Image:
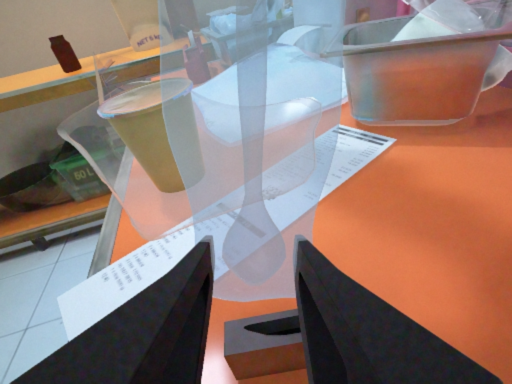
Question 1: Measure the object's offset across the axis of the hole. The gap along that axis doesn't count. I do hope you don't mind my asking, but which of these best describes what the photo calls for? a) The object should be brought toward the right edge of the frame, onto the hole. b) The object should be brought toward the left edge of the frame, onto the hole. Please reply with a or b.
a
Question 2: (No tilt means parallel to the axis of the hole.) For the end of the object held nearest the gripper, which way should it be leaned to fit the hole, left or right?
left
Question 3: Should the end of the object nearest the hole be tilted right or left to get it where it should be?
right
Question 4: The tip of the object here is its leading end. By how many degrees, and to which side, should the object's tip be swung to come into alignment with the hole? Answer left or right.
11 degrees, right
